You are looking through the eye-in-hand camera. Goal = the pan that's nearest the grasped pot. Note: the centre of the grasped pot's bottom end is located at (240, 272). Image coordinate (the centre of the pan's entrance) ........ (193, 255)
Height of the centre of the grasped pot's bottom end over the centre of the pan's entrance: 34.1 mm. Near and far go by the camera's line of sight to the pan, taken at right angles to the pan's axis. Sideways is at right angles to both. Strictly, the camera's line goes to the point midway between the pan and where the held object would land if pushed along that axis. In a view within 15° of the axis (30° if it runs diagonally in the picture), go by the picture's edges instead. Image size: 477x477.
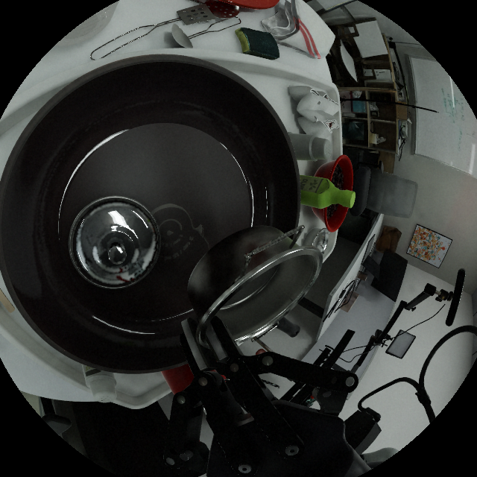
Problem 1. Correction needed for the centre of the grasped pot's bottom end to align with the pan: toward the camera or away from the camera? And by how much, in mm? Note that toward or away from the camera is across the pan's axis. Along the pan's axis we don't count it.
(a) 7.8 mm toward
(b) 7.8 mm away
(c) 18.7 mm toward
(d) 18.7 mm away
c

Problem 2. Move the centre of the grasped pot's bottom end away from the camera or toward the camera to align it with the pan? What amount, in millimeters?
Toward, 18.7 mm

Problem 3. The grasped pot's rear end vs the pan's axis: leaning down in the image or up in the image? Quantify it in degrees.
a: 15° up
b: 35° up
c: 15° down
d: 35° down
c

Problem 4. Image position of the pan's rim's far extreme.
(262, 304)

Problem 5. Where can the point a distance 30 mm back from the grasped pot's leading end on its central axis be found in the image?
(262, 301)

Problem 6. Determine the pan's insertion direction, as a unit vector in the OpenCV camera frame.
[-0.64, -0.34, 0.69]

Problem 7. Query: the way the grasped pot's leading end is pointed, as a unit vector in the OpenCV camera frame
[-0.51, -0.57, 0.65]

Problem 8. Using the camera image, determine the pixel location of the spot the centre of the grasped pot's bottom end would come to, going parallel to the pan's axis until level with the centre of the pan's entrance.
(215, 254)

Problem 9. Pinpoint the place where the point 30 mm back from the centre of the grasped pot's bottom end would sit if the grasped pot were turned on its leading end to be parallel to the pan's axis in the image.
(269, 292)
